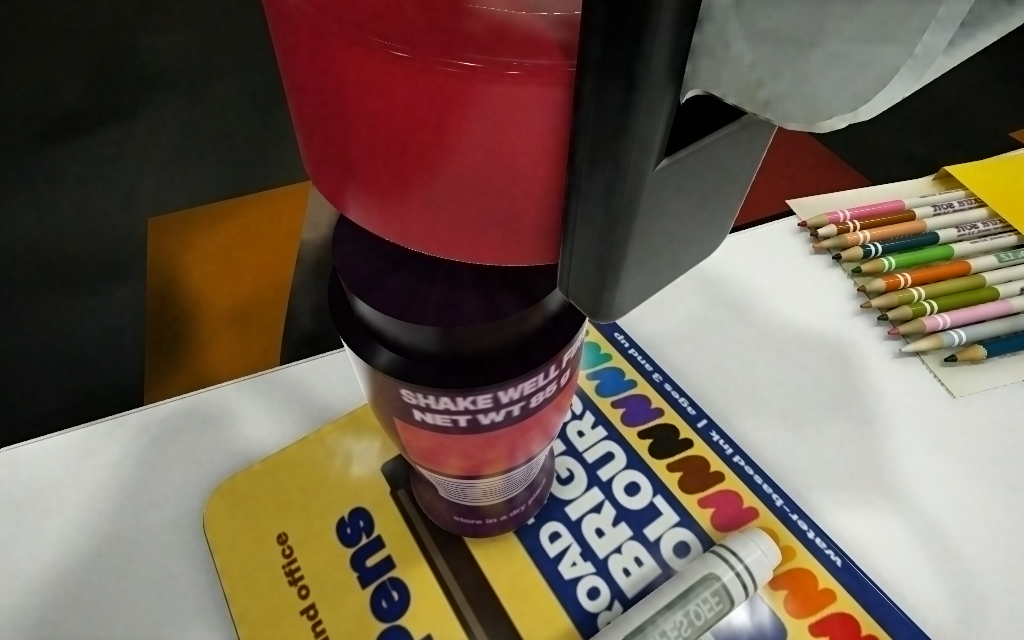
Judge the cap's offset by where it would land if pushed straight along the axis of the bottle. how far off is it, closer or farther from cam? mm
closer, 5.9 mm
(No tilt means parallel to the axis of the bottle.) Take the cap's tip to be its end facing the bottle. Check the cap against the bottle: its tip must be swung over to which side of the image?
Right
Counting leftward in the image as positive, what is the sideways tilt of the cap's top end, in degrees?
-5°
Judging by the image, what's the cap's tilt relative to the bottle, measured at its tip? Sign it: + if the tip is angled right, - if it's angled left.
-5°
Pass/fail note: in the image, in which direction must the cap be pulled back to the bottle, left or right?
Left
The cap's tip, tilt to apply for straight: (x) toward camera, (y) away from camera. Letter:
y
